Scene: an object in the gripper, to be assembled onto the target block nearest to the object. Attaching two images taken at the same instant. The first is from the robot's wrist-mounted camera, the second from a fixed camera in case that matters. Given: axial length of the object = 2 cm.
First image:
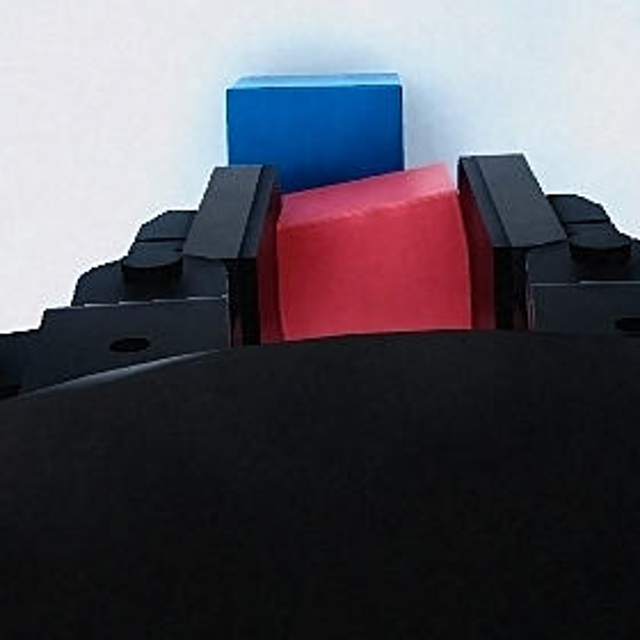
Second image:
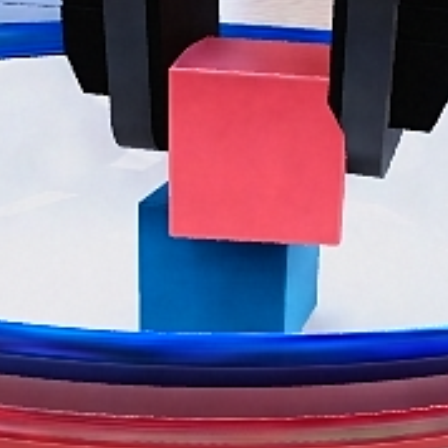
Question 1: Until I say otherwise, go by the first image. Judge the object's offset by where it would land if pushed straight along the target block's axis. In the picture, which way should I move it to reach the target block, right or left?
left

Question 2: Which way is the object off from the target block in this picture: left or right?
right

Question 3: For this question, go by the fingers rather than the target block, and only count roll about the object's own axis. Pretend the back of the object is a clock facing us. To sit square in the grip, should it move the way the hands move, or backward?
It should move the way the hands move, 9°.

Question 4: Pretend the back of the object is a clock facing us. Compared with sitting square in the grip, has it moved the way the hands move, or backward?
It has moved backward, 9°.

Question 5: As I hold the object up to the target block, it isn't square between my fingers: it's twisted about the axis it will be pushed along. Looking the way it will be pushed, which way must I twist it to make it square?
Clockwise

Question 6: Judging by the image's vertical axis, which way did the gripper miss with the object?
Down

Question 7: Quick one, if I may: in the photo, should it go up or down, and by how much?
Up, 10.0 mm

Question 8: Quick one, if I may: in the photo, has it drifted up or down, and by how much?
Down, 10.0 mm

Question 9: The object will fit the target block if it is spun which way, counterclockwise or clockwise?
clockwise

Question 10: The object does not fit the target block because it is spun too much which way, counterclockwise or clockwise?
counterclockwise

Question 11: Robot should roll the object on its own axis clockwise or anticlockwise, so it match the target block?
clockwise
